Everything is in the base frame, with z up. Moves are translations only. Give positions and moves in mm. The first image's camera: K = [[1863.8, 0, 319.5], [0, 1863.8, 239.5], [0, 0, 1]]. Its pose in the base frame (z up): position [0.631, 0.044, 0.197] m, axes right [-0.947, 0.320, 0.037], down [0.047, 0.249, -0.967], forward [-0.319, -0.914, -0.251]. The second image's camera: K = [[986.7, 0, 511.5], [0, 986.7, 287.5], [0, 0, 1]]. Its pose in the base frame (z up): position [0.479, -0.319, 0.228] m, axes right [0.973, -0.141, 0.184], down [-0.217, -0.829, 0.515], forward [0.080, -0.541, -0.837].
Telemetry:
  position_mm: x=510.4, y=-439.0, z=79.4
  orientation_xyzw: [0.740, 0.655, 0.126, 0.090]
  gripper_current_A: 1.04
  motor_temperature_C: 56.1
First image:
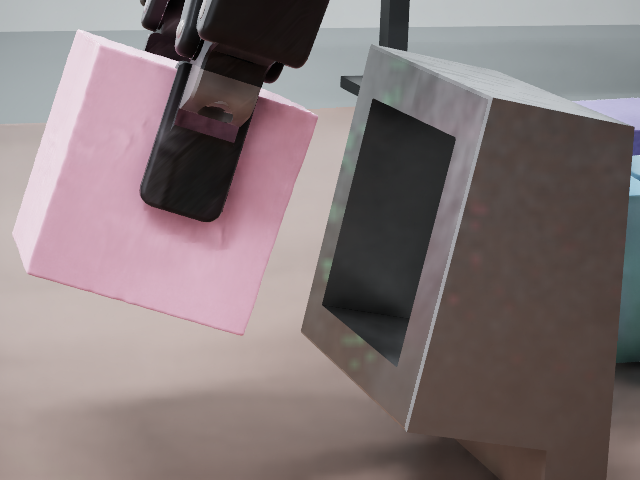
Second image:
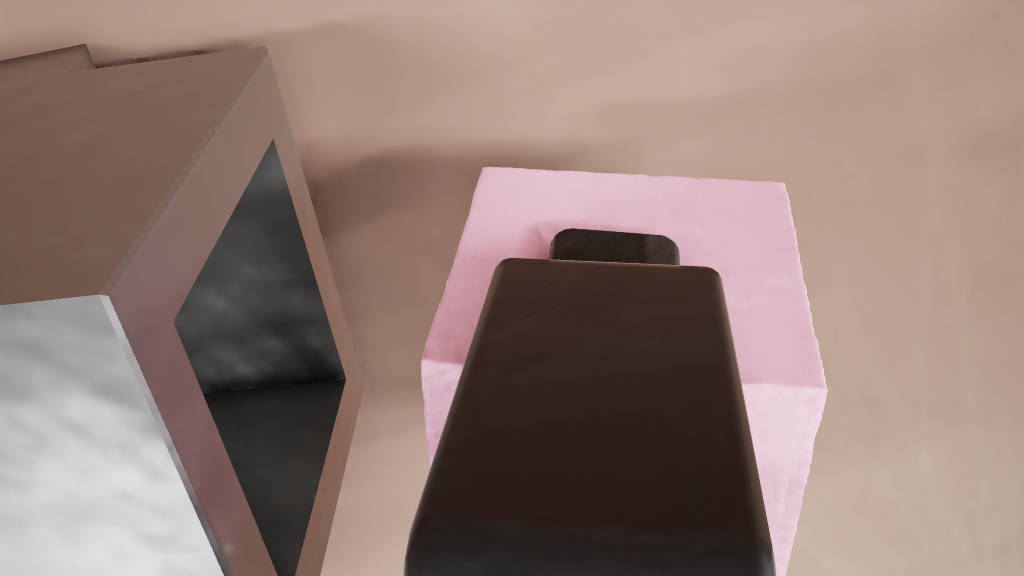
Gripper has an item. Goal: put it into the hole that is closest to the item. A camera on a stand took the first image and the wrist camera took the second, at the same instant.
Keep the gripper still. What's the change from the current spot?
x=0.0, y=0.0, z=0.0

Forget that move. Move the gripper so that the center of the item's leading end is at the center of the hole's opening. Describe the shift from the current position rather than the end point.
x=-32.1, y=11.4, z=-3.5

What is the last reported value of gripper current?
1.04 A
